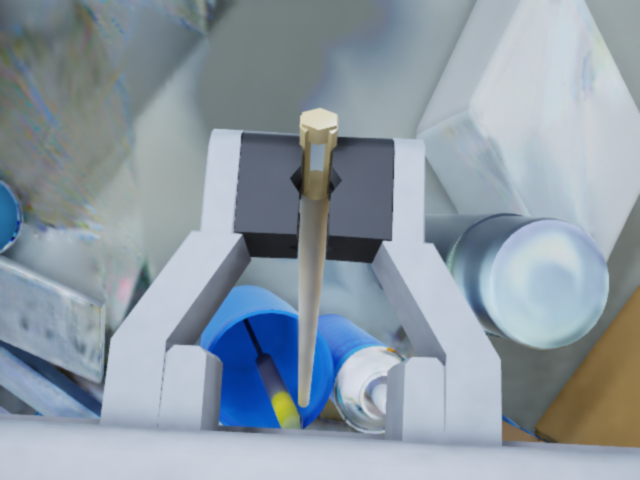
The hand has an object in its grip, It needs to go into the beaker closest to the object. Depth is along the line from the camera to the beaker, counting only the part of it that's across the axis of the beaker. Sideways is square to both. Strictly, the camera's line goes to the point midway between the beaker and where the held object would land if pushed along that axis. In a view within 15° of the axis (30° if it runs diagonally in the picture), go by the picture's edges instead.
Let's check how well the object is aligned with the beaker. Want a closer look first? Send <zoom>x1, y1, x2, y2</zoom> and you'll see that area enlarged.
<zoom>150, 200, 430, 480</zoom>
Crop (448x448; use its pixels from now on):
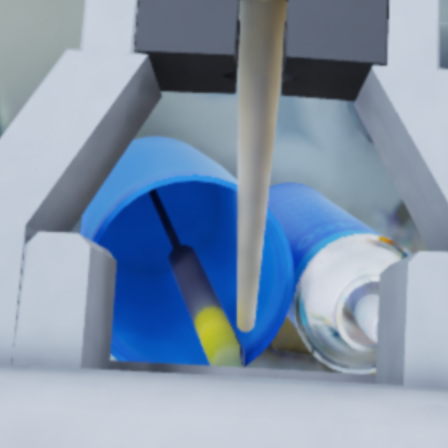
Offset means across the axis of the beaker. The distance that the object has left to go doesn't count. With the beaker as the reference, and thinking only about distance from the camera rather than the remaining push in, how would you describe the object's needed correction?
Closer to the camera
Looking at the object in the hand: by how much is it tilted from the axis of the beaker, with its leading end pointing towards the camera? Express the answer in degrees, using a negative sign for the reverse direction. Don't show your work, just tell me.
-25
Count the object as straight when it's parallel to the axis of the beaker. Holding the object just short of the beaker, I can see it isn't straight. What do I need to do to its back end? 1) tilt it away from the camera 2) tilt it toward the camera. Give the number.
1
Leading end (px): (245, 323)
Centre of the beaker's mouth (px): (190, 280)
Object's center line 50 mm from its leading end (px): (247, 297)
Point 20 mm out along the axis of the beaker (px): (197, 294)
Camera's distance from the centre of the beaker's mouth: 39.1 cm
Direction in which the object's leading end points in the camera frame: [-0.03, 0.37, 0.93]
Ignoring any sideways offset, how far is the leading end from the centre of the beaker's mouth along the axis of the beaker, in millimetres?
Can't tell exactly from nearly end-on: probably 16 to 56 mm. A side view would settle it.
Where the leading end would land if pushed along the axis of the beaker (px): (235, 305)
